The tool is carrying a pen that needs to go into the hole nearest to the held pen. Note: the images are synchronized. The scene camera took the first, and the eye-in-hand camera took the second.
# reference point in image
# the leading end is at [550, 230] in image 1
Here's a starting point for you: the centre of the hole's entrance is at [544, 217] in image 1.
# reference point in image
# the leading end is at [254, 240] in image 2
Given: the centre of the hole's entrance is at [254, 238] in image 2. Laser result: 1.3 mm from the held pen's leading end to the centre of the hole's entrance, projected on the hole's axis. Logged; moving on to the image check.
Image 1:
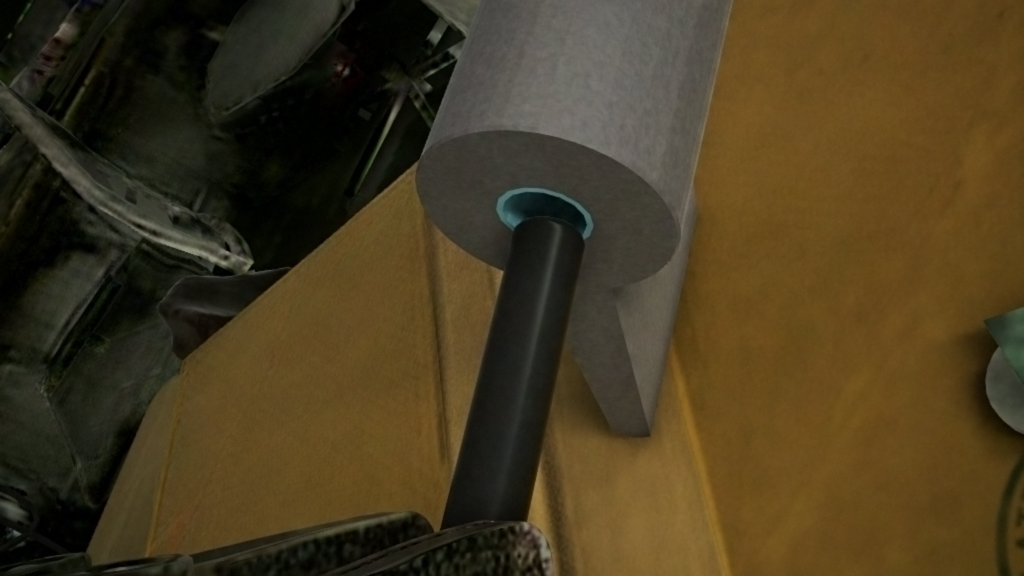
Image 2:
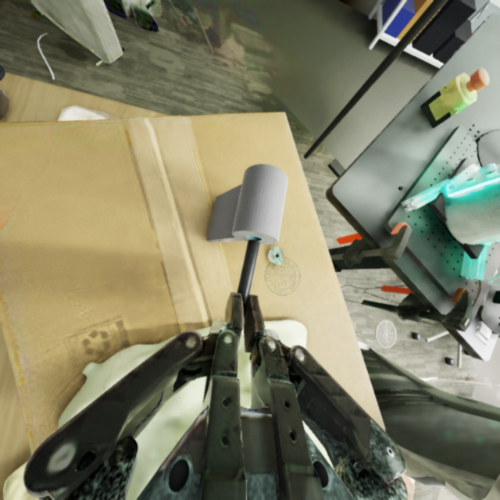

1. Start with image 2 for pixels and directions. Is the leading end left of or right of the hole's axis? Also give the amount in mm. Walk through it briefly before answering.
Leading end at [254, 240], hole at [254, 238]
Gap along the axis ≈ 1.3 mm
Pushed straight in, it lands at [254, 238]
Its miss has a component of 0.0 px left
Scale that way ≈ 1.17 px/mm
Offset = 0.0 / 1.17 = 0.0 mm
Final answer: 0.0 mm

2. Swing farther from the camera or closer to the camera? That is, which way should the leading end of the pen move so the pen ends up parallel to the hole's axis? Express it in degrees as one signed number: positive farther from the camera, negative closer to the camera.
4

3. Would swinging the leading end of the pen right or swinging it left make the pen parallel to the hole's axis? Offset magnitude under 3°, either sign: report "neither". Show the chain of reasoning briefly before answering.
Leading end at [254, 240]
30 mm back along its center line: [247, 274]
If it were straight, that would be at [248, 275]
The difference has a component of 0.9 px left
At about 1.2 px/mm, that's 0.9 / 1.2 = 0.8 mm
Its tail end leans asin(0.8 / 30) = 2° that way, so its leading end points right
Final answer: neither

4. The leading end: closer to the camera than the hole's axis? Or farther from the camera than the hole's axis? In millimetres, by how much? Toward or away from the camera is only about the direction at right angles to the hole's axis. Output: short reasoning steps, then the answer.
Image 2: leading end at [254, 240], hole at [254, 238]
Image 1: leading end at [550, 230], hole at [544, 217]
Let g be the gap along the axis, d the offset away from image 2's camera, and s the offset to the right in image 2
s ≈ 0.0 mm
In image 2 it looks 1.7 mm out along the axis: 0.97 g + 0.24 d = 1.7
In image 1 it looks 1.4 mm across the axis (right is positive): 0.91 d + 0.41 s = 1.4
Solving: g = 1.4 mm, d = 1.5 mm
Final answer: farther, 1.5 mm
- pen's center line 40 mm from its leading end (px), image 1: [490, 493]
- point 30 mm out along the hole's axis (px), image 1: [489, 400]
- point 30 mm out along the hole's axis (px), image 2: [248, 273]
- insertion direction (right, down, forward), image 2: [0.18, -0.97, 0.17]
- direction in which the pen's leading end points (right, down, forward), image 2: [0.20, -0.97, 0.10]
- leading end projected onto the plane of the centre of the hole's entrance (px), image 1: [553, 222]

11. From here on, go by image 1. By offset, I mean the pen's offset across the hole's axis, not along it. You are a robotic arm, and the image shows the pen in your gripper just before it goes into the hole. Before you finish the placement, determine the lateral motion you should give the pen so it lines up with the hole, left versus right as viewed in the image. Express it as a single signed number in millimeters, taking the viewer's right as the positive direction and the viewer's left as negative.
-1.4 mm

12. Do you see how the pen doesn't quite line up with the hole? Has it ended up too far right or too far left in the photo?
It's ended up too far right.

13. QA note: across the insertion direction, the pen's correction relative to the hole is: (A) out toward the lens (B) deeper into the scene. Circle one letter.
A

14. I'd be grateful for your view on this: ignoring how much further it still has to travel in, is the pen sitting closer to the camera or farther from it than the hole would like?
farther
